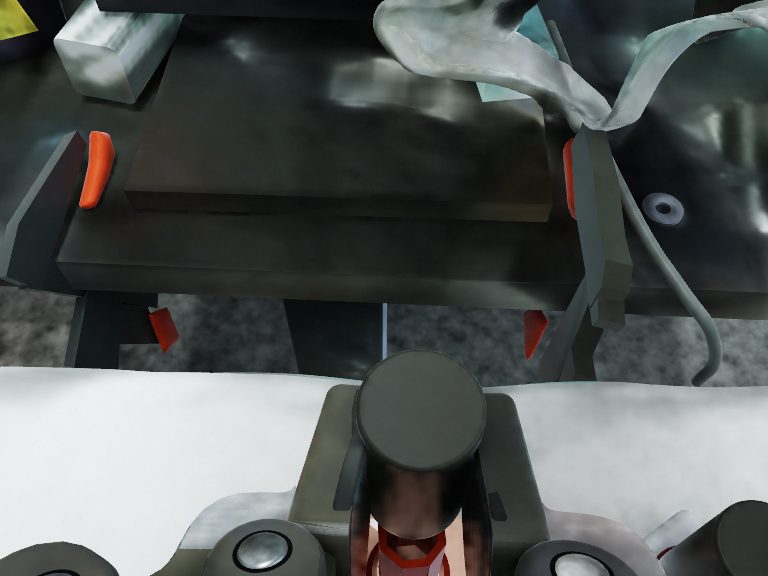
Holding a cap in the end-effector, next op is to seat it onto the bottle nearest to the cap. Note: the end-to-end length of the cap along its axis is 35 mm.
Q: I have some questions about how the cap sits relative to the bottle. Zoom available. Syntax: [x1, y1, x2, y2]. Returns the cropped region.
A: [300, 286, 590, 576]
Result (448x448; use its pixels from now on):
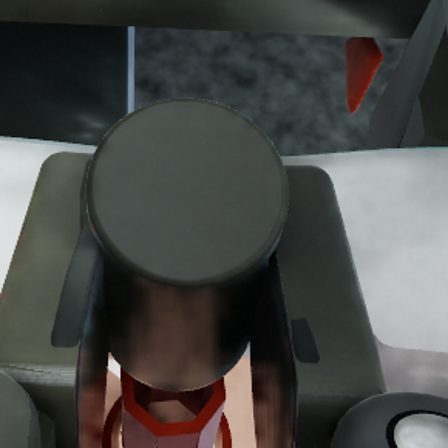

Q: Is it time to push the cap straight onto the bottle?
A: Not yet. Shift the cap 4.2 mm to the near side. Then push it straight on.
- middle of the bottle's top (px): (173, 380)
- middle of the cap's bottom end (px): (176, 312)
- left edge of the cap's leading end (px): (99, 303)
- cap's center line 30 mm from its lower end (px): (185, 206)
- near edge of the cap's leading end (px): (168, 391)
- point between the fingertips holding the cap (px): (182, 242)
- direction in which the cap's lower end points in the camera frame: [0.01, 0.54, 0.84]

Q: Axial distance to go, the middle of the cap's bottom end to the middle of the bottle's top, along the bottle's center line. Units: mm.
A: Hard to tell from nearly end-on: probably 6 to 21 mm. A look from the side would help.
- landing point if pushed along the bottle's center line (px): (173, 344)
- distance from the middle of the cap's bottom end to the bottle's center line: 4.2 mm
